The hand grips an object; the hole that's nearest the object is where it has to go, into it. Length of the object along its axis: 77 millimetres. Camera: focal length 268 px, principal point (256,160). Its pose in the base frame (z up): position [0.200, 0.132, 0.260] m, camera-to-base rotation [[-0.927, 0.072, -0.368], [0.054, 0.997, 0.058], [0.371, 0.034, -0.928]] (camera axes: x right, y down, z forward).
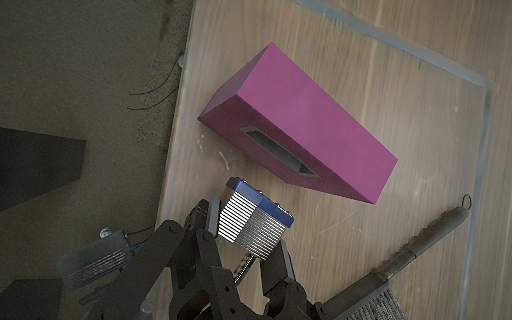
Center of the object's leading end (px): (264,194)
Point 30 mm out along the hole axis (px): (258,188)
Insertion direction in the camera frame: [0.52, -0.83, 0.18]
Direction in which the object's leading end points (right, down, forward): [0.55, -0.82, 0.16]
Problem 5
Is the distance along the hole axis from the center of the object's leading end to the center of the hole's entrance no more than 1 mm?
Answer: No
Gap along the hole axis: 3.17 cm
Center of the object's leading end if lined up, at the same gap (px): (257,190)
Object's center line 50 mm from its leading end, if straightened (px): (226,257)
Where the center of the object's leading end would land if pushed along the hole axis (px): (287,157)
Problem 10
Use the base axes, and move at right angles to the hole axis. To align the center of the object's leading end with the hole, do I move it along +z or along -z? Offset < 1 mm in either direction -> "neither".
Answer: -z
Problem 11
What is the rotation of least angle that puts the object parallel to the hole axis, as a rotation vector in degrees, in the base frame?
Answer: [1, -1, 2]
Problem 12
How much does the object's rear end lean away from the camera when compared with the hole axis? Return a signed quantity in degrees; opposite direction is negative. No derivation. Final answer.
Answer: +1
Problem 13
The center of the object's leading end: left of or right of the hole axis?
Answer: Right
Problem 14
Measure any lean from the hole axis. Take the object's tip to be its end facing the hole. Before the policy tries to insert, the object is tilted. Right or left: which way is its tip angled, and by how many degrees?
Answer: Right, 2 degrees
